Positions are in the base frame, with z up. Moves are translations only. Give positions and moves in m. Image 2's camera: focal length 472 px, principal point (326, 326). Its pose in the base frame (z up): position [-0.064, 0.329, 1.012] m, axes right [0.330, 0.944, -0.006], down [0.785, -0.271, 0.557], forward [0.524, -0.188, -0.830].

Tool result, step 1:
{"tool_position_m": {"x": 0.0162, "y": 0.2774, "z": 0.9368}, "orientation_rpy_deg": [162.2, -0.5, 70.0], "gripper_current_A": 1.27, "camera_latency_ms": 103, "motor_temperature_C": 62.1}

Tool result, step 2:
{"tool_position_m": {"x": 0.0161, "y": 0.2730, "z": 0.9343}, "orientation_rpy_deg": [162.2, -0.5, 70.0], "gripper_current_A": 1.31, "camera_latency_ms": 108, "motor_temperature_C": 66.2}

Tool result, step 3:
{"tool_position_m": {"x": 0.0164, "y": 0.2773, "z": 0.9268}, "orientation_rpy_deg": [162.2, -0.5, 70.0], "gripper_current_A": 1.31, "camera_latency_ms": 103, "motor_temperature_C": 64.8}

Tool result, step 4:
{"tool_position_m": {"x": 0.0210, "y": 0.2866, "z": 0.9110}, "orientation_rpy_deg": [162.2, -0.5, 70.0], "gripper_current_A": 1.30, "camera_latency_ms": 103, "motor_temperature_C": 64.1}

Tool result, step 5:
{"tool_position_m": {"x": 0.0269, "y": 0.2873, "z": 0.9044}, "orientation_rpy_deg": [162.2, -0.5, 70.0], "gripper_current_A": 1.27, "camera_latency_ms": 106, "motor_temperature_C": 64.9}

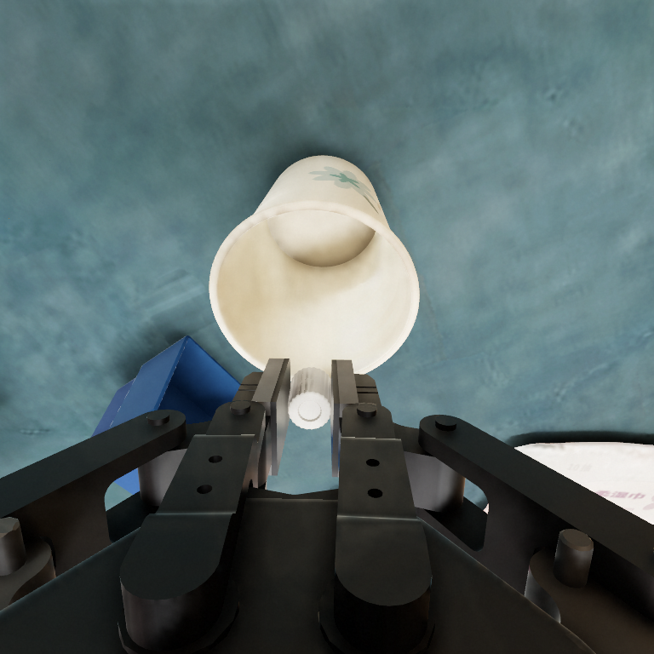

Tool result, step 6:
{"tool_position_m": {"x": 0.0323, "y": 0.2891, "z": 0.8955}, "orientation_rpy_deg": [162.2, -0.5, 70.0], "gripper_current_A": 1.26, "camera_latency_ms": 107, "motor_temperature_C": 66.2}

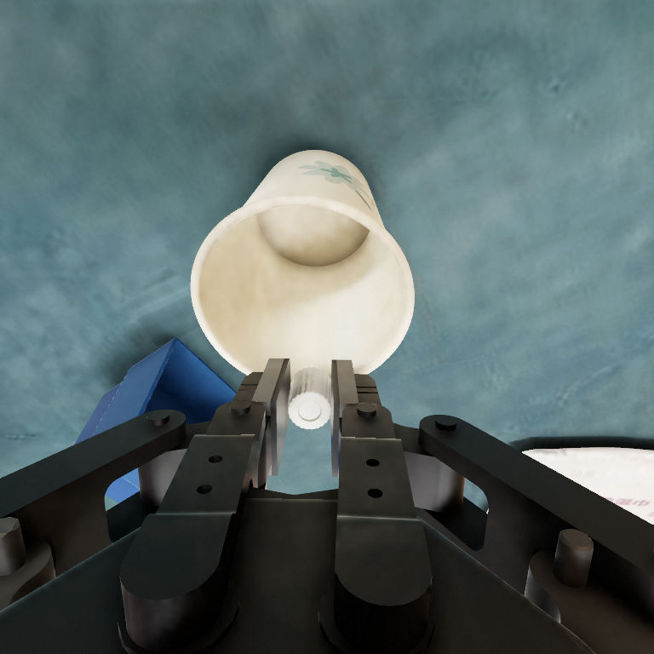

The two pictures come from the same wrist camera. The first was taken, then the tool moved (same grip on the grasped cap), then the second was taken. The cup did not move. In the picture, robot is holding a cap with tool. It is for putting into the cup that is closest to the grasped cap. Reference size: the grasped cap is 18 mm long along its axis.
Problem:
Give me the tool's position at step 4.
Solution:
{"x": 0.0210, "y": 0.2866, "z": 0.9110}
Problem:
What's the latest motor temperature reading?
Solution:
66.2 C
